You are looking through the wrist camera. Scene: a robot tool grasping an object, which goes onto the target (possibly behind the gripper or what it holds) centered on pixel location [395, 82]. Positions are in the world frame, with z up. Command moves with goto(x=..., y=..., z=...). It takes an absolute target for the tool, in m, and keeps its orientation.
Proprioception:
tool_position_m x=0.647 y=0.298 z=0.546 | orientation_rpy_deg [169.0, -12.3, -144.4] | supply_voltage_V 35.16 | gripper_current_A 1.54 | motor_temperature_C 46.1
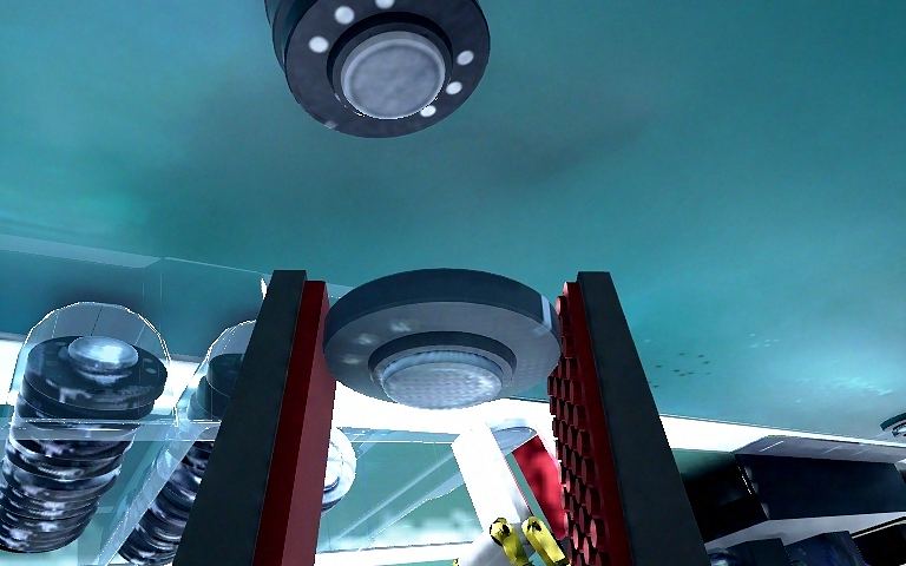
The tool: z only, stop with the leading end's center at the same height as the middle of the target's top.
goto(x=0.647, y=0.298, z=0.504)
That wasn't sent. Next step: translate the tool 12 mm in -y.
goto(x=0.647, y=0.286, z=0.546)
